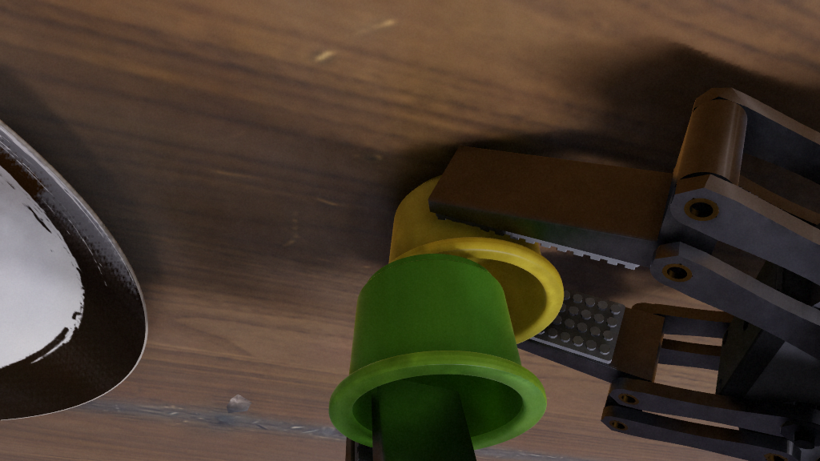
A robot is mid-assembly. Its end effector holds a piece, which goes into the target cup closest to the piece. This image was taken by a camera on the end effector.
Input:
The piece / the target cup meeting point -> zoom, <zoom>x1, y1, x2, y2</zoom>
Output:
<zoom>240, 71, 630, 461</zoom>
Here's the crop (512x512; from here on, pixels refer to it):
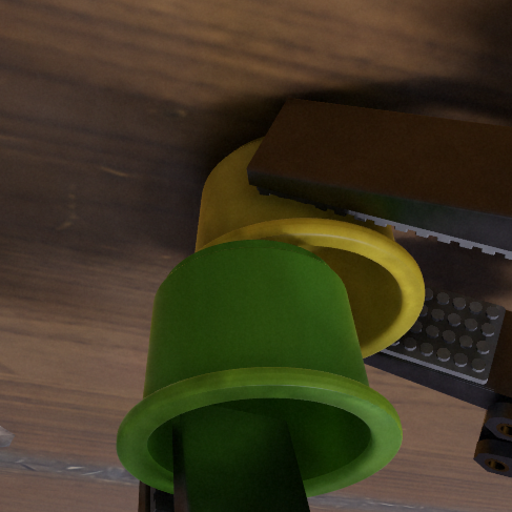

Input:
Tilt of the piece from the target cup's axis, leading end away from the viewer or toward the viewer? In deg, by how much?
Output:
0 deg

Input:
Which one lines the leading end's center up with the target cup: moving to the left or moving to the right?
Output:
Right

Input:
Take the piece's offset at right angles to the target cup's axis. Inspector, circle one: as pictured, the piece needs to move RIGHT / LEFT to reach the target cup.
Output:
Right

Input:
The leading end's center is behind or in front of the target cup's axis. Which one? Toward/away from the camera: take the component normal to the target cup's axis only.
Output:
In front

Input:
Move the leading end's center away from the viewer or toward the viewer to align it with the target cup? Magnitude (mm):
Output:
Away, 10.1 mm
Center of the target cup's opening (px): (297, 311)
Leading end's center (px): (249, 293)
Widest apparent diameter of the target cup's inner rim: 207 px
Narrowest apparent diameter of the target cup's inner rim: 114 px
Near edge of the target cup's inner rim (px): (296, 247)
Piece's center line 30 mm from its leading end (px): (257, 430)
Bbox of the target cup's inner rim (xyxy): [194, 247, 401, 362]
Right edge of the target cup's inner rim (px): (402, 306)
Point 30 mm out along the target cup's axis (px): (307, 443)
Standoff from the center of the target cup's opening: 1.8 mm
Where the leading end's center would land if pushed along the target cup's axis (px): (249, 286)
